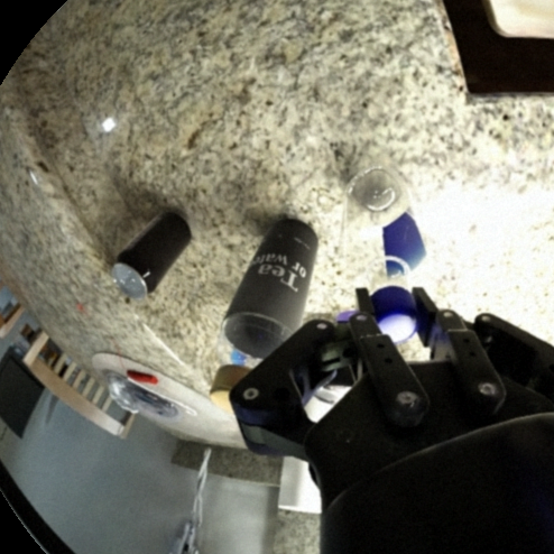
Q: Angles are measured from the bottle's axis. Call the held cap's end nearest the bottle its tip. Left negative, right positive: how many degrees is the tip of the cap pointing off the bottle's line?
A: -5°
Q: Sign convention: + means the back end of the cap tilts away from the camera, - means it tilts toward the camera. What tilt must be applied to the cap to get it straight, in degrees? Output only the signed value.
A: +4
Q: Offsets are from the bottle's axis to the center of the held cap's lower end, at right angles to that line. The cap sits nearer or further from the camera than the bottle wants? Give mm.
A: Nearer, 2.2 mm.
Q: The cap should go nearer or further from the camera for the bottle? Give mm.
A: Further, 2.2 mm.
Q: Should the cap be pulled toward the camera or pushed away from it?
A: pushed
